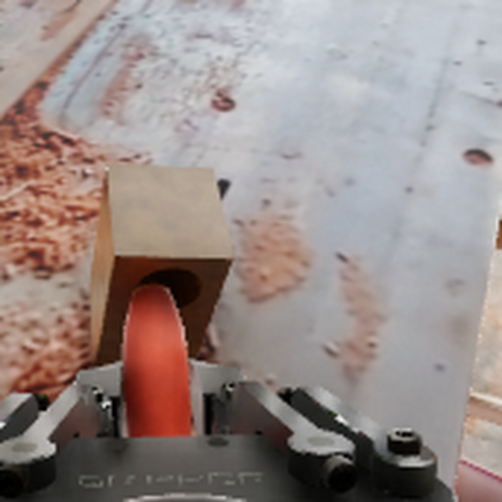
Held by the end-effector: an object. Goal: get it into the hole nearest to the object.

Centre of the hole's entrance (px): [168, 290]
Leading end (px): [151, 294]
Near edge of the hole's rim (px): [166, 268]
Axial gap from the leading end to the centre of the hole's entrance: 1.2 mm
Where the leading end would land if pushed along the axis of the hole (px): [151, 292]
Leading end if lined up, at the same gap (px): [169, 292]

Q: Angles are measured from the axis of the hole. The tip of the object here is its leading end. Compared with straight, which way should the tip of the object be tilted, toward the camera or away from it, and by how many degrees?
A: Away from the camera, 5°

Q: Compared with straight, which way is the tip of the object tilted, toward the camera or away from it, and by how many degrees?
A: Toward the camera, 5°

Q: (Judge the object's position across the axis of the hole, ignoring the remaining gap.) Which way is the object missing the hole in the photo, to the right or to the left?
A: It's missing it to the left.

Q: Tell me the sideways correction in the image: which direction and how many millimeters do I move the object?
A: Right, 6.3 mm
